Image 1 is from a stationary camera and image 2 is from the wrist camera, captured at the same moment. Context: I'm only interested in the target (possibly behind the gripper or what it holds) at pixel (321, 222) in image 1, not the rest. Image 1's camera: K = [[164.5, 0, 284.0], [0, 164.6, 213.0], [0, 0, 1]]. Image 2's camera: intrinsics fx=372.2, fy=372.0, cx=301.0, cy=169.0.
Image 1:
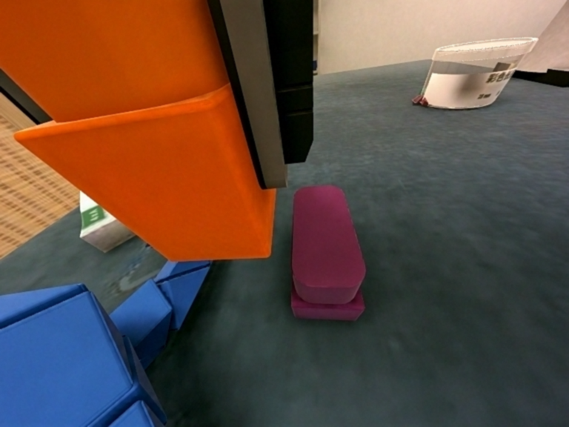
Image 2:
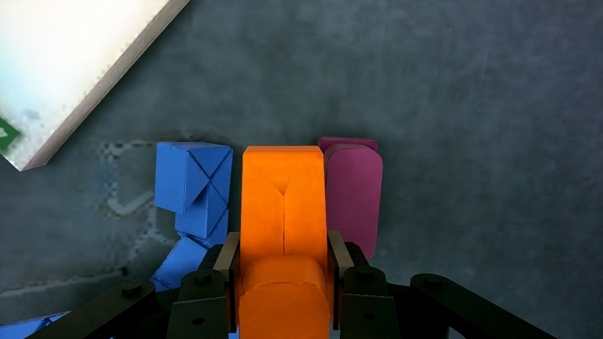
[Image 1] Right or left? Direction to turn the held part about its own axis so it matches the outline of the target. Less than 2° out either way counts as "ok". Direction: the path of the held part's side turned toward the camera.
Left
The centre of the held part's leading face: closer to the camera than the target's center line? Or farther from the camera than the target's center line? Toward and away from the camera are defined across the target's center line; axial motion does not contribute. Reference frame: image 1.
Farther
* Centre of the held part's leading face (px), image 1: [240, 192]
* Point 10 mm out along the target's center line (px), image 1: [322, 207]
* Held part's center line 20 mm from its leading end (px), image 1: [221, 146]
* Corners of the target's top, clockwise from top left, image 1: [293, 186], [342, 183], [373, 288], [288, 286]
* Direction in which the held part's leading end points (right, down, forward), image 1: [0.14, 0.70, 0.70]
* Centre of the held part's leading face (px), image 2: [284, 216]
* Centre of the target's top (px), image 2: [352, 207]
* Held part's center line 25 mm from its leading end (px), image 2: [283, 236]
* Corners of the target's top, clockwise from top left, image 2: [327, 147], [385, 150], [374, 264], [320, 262]
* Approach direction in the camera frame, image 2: [-0.05, -0.19, 0.98]
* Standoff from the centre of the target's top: 20 mm
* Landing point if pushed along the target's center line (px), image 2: [283, 203]
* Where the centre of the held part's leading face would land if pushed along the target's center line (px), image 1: [252, 223]
